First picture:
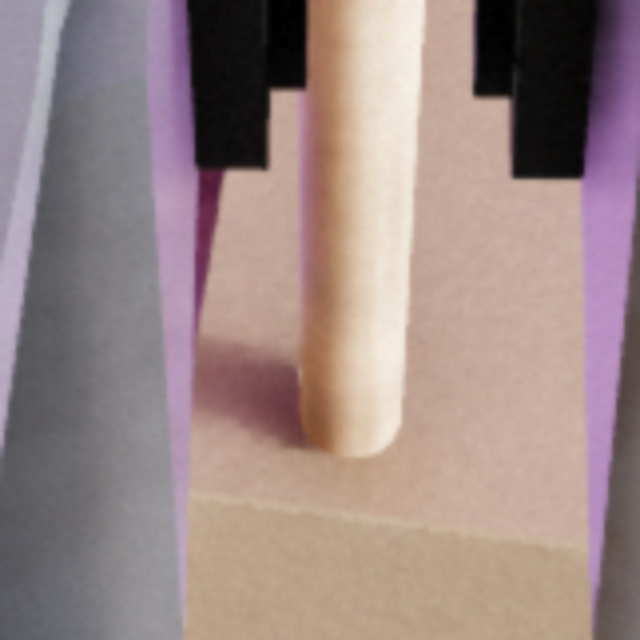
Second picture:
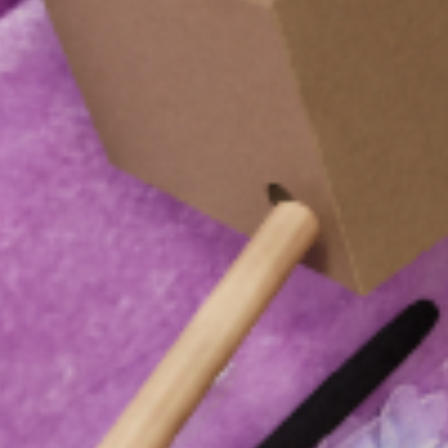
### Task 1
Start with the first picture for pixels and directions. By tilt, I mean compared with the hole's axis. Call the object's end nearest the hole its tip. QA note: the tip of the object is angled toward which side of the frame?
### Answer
Right
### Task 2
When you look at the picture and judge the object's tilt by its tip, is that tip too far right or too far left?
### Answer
The tip is too far right.
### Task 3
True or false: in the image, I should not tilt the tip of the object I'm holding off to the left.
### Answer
False
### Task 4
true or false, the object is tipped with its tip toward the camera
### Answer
false
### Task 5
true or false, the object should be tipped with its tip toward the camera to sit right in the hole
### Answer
true
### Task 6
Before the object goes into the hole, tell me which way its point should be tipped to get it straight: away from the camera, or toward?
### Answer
Toward
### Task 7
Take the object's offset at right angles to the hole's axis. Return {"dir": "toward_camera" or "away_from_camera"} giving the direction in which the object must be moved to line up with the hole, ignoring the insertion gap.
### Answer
{"dir": "away_from_camera"}
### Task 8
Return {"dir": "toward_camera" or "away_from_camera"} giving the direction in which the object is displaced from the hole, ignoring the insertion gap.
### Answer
{"dir": "toward_camera"}
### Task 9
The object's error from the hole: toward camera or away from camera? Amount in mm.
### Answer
Toward camera, 5 mm.
